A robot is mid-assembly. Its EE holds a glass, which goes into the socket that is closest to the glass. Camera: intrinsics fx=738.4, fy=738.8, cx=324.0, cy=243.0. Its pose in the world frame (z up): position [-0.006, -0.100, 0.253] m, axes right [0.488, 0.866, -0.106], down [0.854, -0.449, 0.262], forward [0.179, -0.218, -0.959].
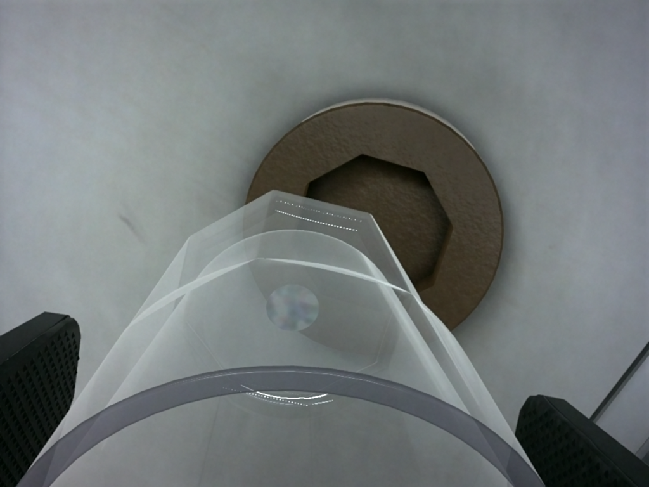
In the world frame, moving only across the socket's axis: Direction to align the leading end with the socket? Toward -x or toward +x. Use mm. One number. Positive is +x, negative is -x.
13.8
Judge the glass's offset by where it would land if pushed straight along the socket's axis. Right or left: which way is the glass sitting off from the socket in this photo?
left
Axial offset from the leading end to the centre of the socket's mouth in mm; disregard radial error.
Hard to tell when looking along the axis: roughly 79 to 104 mm. A look from the side would help.
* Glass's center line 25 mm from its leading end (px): (290, 373)
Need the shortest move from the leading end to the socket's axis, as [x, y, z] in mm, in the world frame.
[13.8, 5.6, 0.0]
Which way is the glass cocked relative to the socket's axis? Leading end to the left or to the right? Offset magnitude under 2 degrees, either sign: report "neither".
Left
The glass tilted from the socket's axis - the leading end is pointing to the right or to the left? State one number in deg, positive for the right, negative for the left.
-7.5
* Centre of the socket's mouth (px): (370, 235)
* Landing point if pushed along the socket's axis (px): (335, 206)
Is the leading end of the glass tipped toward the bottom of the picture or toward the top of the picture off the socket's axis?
Up
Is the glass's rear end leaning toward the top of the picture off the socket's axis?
No
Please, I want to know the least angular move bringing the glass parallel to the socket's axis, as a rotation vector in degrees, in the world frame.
[3, -11, 0]
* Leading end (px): (292, 304)
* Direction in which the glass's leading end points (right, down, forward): [-0.03, -0.39, 0.92]
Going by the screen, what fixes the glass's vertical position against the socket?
Bring it lower
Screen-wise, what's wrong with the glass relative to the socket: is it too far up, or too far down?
It's too far up on the screen.
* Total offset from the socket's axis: 14.9 mm
